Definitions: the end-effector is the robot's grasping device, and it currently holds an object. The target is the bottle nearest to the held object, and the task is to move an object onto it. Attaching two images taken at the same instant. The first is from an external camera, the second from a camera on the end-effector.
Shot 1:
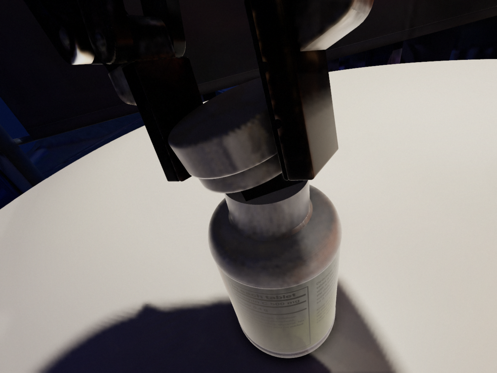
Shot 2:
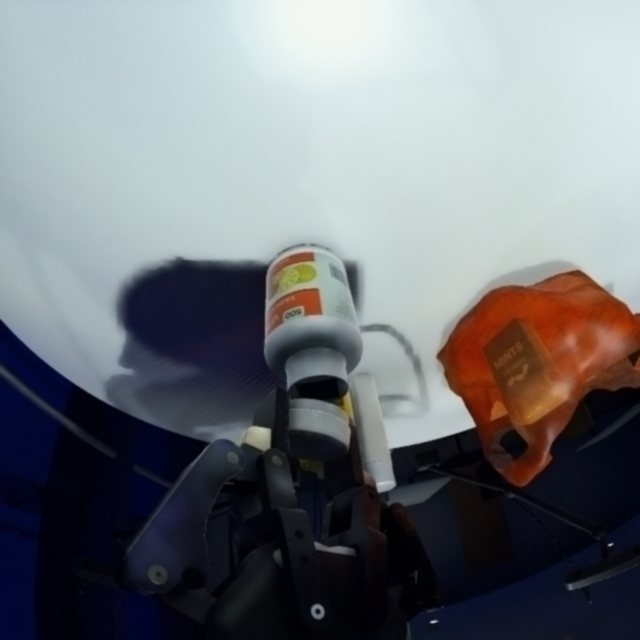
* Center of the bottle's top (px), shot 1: (264, 175)
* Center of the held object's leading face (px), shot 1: (251, 154)
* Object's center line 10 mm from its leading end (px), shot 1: (237, 127)
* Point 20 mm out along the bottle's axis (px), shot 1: (256, 124)
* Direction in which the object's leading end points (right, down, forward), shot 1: [0.40, 0.74, 0.54]
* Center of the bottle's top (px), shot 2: (318, 391)
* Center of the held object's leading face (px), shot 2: (313, 417)
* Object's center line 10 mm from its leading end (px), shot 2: (310, 434)
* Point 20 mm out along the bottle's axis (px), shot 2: (322, 426)
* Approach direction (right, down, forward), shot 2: [-0.10, -0.73, 0.67]
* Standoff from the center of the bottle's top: 12 mm
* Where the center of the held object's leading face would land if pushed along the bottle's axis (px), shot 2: (311, 396)
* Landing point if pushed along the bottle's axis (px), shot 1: (256, 185)

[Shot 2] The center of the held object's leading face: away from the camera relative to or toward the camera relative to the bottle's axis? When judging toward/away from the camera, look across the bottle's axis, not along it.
Away

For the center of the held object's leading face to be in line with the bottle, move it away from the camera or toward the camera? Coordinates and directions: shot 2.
Toward

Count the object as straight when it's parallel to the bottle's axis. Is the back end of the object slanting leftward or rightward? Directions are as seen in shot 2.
It slants leftward.

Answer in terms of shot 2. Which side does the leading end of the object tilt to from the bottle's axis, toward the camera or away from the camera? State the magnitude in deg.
Away, 3°

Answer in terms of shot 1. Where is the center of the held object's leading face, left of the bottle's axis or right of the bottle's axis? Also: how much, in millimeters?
Left, 3 mm

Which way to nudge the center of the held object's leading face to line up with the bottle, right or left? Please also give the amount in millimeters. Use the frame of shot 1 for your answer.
Right, 3 mm
